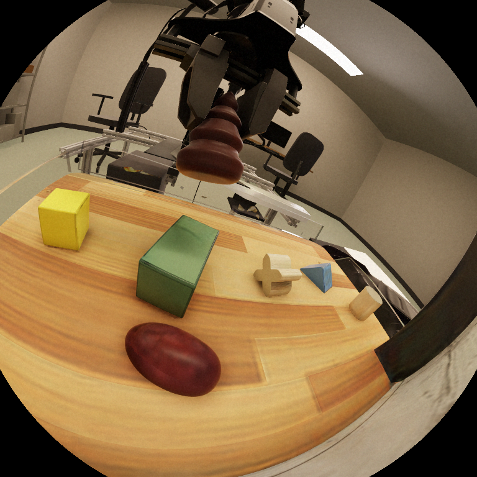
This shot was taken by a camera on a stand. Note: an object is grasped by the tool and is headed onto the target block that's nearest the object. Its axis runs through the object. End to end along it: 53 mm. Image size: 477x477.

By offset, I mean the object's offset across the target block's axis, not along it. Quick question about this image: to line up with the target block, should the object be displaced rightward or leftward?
It should be displaced rightward.

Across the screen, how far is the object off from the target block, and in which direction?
2 mm to the left

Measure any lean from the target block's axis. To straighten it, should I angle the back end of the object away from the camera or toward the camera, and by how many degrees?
Toward the camera, 23.7 degrees

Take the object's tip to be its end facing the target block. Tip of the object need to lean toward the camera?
No

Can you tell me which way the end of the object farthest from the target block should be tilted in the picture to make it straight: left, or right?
Right

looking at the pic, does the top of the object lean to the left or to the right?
left

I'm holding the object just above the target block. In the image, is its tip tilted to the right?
Yes
